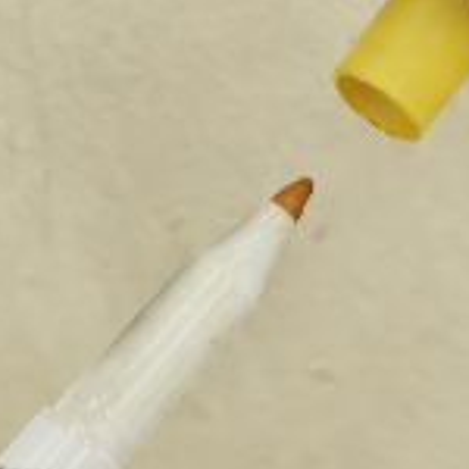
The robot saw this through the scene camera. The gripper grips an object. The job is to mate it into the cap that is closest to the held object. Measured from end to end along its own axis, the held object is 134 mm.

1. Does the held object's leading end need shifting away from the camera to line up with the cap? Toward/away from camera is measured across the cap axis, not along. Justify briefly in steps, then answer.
Leading end at (310, 179), cap at (375, 106)
Gap along the axis ≈ 10.3 mm
Pushed straight in, it lands at (373, 98)
Its miss has a component of 5.3 px toward the camera
Scale that way ≈ 3.15 px/mm
Offset = 5.3 / 3.15 = 1.7 mm
Answer: yes
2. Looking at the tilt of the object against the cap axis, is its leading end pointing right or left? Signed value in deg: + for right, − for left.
3
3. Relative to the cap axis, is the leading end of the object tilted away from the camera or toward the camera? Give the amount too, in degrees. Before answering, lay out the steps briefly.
If it were straight, the object would be seen about 74° from end-on
It's seen about 76° from end-on
Its tail end leans 76 - 74 = 2° away from the camera, so its leading end points toward the camera
Answer: toward, 2°
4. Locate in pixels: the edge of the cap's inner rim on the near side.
(384, 95)
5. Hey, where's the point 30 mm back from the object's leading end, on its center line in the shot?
(109, 412)
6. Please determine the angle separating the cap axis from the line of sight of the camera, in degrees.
72°
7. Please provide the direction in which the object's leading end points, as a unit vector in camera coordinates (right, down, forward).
[0.65, -0.72, 0.25]
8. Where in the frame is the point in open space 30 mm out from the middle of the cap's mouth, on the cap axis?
(192, 344)
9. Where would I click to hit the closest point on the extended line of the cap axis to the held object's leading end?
(313, 187)
